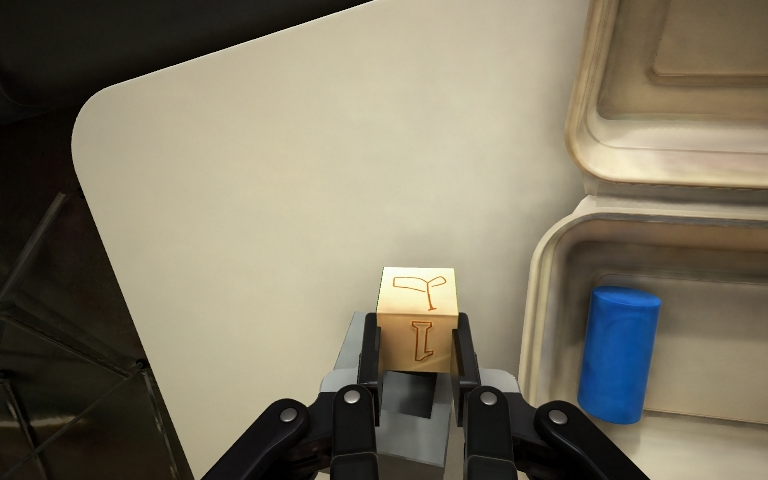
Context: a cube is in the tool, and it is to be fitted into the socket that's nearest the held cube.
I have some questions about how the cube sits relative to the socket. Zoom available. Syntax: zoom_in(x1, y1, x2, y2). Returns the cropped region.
zoom_in(280, 240, 510, 470)
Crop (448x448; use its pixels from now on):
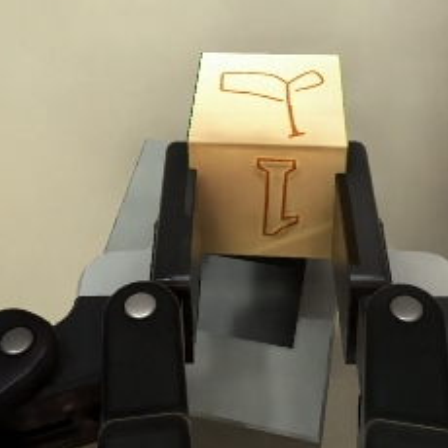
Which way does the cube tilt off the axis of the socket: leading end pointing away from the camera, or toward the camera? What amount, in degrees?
toward, 9 degrees
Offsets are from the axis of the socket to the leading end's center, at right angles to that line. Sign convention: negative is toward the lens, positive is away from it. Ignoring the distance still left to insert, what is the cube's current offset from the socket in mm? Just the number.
3.1
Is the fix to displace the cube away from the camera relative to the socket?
No
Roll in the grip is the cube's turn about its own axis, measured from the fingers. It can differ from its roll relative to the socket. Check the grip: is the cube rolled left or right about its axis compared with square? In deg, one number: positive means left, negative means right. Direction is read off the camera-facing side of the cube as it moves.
3
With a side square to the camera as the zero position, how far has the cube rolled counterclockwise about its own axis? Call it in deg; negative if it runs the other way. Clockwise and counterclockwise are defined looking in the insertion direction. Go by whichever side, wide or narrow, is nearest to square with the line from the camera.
-2
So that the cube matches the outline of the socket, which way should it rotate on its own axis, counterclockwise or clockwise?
clockwise
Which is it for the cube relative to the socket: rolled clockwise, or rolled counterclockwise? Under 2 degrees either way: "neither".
counterclockwise
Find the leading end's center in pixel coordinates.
(268, 205)
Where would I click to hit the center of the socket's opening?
(236, 273)
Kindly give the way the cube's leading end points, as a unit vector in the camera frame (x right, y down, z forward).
[0.04, 0.87, 0.50]
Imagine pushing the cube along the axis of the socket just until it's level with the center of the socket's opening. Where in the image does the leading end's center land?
(268, 261)
